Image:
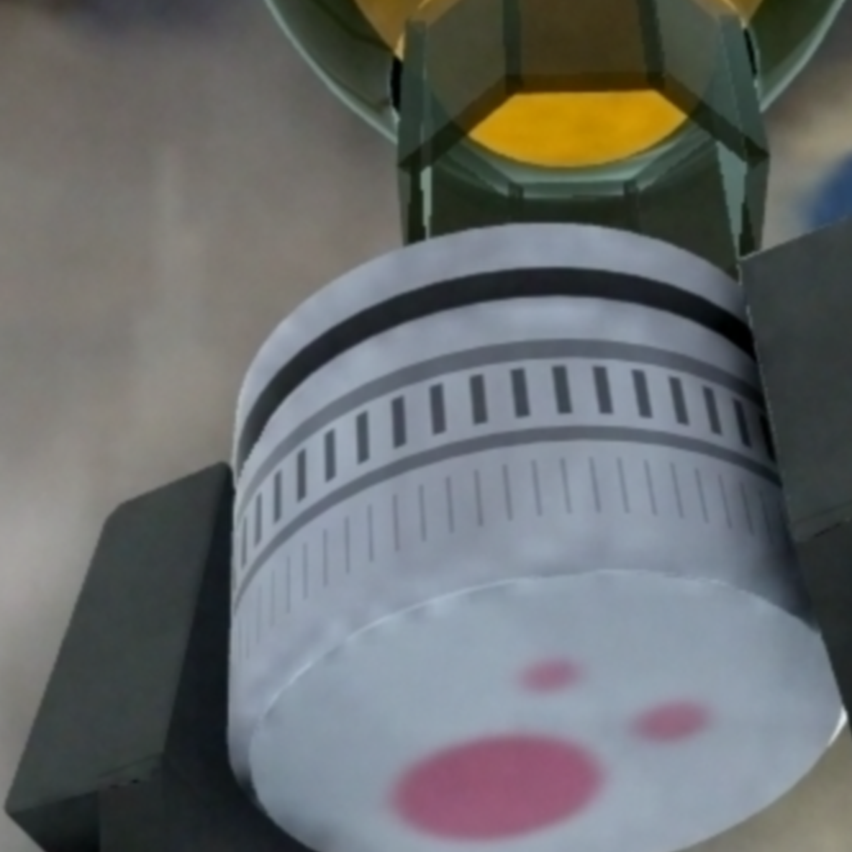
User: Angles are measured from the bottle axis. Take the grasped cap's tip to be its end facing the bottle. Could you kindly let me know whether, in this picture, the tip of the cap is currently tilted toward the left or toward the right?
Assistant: The tip is tilted toward the left.

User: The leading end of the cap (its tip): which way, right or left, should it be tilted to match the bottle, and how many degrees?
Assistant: Right, 4°

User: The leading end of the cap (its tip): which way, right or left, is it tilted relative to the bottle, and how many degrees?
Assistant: Left, 4°

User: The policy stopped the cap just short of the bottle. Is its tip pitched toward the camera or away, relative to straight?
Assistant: Its tip is pitched toward the camera.

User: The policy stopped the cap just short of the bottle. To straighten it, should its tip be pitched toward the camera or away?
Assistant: Its tip should be pitched away from the camera.

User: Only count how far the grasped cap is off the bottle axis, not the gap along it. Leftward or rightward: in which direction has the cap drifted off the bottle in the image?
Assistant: Leftward

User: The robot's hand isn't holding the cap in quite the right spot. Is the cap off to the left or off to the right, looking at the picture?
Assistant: It's off to the left.

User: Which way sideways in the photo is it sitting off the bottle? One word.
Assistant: left
